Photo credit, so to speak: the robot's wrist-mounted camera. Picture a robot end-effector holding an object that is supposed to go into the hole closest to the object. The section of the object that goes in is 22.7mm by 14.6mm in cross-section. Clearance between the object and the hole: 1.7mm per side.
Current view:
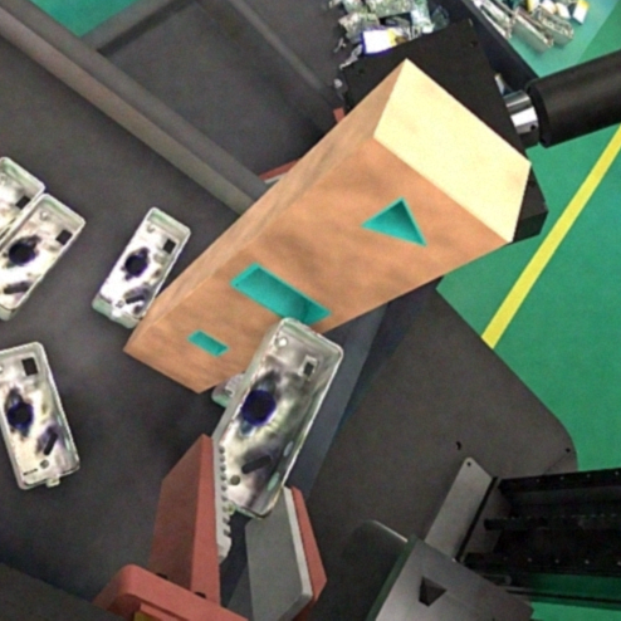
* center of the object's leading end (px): [309, 332]
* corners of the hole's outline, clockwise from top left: [234, 285], [258, 267], [325, 311], [298, 325]
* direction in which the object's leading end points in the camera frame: [0.42, -0.83, 0.36]
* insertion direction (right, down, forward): [0.34, -0.80, 0.49]
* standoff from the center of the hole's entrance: 7.5 mm
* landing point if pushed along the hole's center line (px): [317, 313]

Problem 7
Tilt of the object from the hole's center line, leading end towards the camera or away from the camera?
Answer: towards

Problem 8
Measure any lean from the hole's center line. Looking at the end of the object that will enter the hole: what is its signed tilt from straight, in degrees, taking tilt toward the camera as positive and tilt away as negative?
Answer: 8°

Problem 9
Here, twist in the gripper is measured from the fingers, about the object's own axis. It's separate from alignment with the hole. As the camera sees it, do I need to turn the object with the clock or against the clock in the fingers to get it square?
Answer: with

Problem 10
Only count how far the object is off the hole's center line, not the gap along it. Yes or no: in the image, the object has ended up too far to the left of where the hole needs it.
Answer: No

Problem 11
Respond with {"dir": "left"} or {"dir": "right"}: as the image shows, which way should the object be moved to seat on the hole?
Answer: {"dir": "left"}

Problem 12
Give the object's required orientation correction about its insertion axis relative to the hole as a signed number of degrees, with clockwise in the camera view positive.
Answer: 6°

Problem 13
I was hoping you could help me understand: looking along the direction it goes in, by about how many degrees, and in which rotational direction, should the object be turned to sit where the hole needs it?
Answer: 6° clockwise

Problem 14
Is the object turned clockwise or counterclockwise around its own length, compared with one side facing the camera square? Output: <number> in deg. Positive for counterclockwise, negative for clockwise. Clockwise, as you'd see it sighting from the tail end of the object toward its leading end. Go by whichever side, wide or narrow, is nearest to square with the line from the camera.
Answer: -14
